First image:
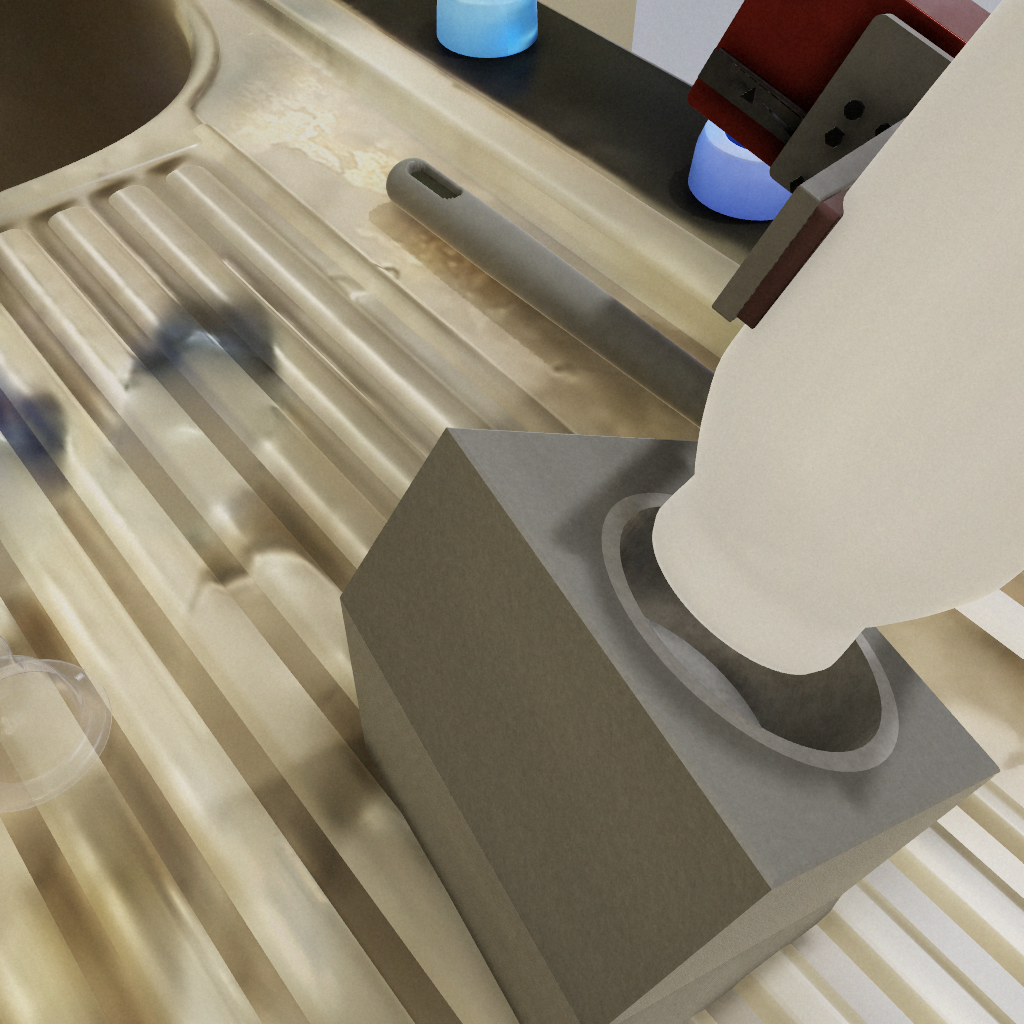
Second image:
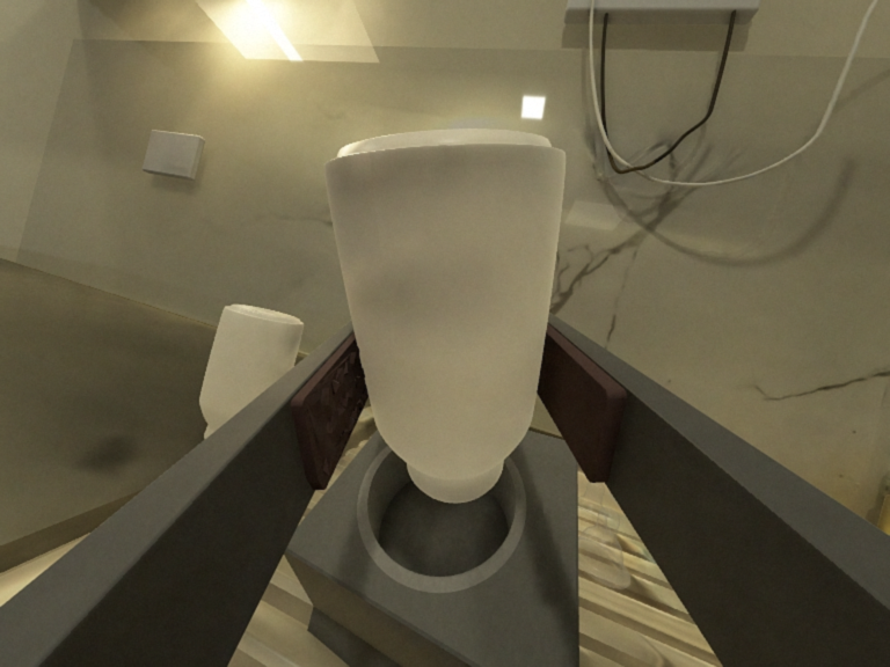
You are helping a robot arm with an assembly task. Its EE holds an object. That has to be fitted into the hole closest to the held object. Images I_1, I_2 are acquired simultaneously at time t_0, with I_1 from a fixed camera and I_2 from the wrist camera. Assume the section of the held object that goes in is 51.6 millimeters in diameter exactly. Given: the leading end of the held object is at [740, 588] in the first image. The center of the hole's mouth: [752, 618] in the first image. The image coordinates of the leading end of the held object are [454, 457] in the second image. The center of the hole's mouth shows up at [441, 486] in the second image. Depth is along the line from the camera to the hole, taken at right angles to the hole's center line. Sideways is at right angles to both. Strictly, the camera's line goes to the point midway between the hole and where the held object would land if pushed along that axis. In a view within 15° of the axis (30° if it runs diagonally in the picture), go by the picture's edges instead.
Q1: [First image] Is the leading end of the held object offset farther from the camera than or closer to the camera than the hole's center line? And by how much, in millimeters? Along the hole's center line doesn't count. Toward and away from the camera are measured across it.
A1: Closer, 7.6 mm
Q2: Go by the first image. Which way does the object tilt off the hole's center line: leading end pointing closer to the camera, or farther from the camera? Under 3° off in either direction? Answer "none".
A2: none
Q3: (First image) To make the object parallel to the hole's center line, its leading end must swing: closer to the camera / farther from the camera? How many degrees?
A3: 0°
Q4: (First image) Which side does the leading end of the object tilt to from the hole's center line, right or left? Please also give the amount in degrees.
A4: Left, 1°
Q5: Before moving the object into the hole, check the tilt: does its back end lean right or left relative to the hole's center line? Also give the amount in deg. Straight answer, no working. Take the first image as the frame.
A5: Right, 1°
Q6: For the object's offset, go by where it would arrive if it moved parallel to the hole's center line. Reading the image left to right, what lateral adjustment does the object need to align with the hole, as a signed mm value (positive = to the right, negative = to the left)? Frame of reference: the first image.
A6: +4.9 mm
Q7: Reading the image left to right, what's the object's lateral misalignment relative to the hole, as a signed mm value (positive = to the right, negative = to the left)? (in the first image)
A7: -4.9 mm
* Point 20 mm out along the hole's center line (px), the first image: [828, 538]
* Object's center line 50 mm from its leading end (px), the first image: [963, 355]
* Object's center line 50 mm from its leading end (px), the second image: [450, 346]
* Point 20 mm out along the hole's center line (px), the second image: [439, 449]
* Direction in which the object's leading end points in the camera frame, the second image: [0.04, 0.89, 0.45]
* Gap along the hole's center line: 6.5 mm
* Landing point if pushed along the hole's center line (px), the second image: [455, 468]
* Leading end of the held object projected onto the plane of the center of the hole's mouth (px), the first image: [716, 614]
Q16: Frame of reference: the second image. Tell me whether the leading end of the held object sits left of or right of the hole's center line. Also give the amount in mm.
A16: Right, 5.4 mm
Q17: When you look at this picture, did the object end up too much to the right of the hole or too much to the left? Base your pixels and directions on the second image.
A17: right
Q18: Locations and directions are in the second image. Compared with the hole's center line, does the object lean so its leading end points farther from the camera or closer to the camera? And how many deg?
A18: Closer, 1°
